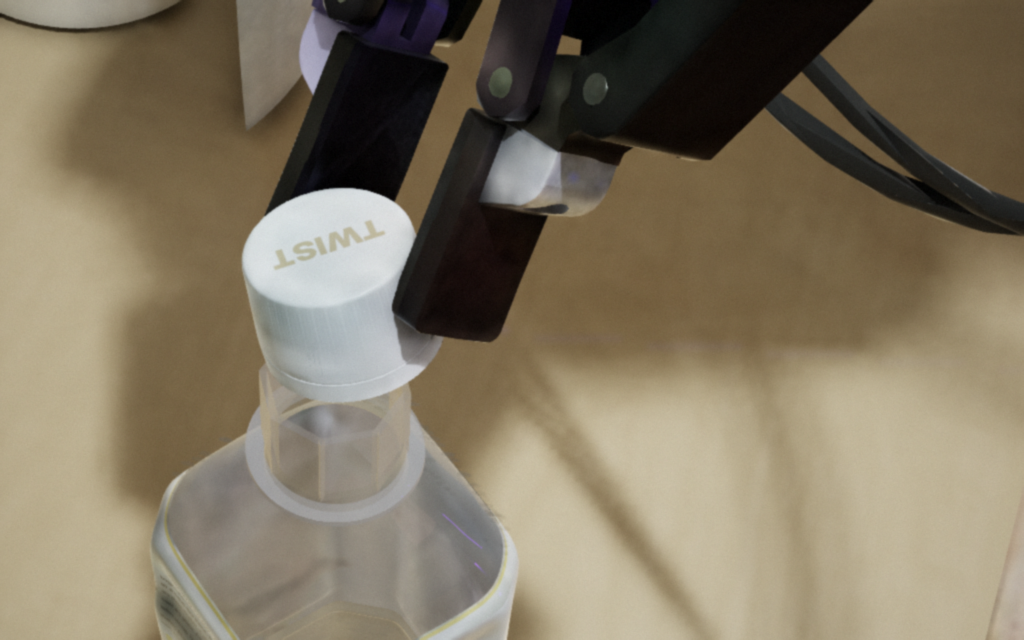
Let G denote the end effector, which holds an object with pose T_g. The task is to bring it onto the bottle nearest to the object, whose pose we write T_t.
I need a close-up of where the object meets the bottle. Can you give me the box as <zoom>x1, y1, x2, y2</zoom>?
<zoom>220, 190, 540, 510</zoom>
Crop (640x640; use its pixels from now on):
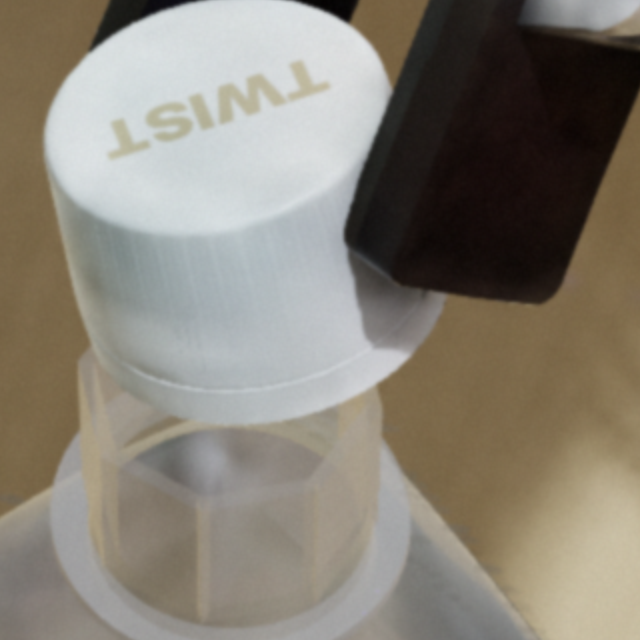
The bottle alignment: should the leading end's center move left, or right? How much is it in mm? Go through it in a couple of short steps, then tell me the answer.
Leading end at (268, 290), bottle at (230, 385)
Gap along the axis ≈ 9.2 mm
Pushed straight on, it lands at (267, 352)
Its miss has a component of 36.4 px right
Scale that way ≈ 11.47 px/mm
Offset = 36.4 / 11.47 = 3.2 mm
Answer: Left, 3.2 mm
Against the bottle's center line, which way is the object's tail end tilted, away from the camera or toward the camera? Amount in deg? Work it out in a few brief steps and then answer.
If it were straight, the object would be seen about 36° from end-on
It's seen about 47° from end-on
Its tail end leans 47 - 36 = 11° away from the camera, so its leading end points toward the camera
Answer: Away, 11°
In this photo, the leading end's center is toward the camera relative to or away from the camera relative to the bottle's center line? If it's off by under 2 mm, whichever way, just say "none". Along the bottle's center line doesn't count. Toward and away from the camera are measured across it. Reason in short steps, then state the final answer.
Leading end at (268, 290), bottle at (230, 385)
Gap along the axis ≈ 9.2 mm
Pushed straight on, it lands at (267, 352)
Its miss has a component of 33.9 px away from the camera
Scale that way ≈ 9.38 px/mm
Offset = 33.9 / 9.38 = 3.6 mm
Answer: Away
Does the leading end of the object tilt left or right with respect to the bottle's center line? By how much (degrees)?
Right, 12°
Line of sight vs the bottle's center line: 35°
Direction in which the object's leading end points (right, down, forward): [0.16, 0.71, 0.69]
